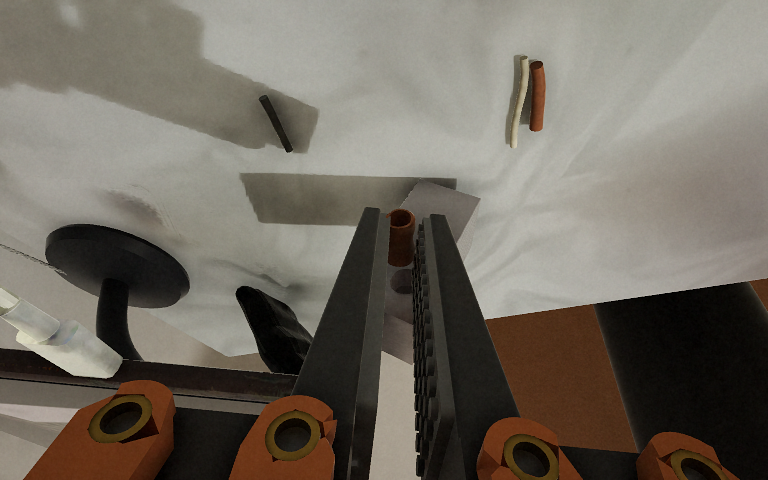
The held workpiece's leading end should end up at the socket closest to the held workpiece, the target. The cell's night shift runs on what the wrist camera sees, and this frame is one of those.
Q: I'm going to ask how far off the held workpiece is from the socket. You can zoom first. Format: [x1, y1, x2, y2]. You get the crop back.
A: [340, 190, 480, 330]
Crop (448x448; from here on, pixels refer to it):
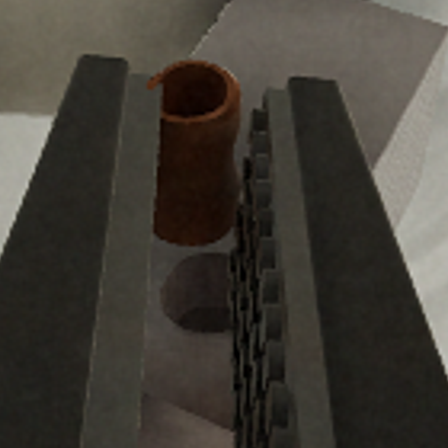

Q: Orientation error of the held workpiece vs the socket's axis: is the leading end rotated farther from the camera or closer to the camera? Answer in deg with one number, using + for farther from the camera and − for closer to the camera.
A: -1

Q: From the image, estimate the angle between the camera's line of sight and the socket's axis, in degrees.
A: 33°

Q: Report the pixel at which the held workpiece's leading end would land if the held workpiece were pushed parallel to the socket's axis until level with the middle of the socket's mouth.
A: [196, 306]

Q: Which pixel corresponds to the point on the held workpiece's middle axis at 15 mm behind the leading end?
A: [192, 110]

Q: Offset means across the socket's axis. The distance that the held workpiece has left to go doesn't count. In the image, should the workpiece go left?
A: No

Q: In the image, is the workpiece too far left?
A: Yes

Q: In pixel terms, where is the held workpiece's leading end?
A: [194, 218]

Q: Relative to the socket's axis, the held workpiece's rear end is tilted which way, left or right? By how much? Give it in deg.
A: 0°

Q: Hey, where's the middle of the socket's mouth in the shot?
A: [212, 292]

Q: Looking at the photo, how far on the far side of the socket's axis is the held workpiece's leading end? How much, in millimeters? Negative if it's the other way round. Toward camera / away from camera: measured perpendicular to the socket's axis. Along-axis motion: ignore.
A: -2

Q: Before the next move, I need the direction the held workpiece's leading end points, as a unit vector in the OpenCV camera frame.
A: [0.04, 0.65, 0.76]
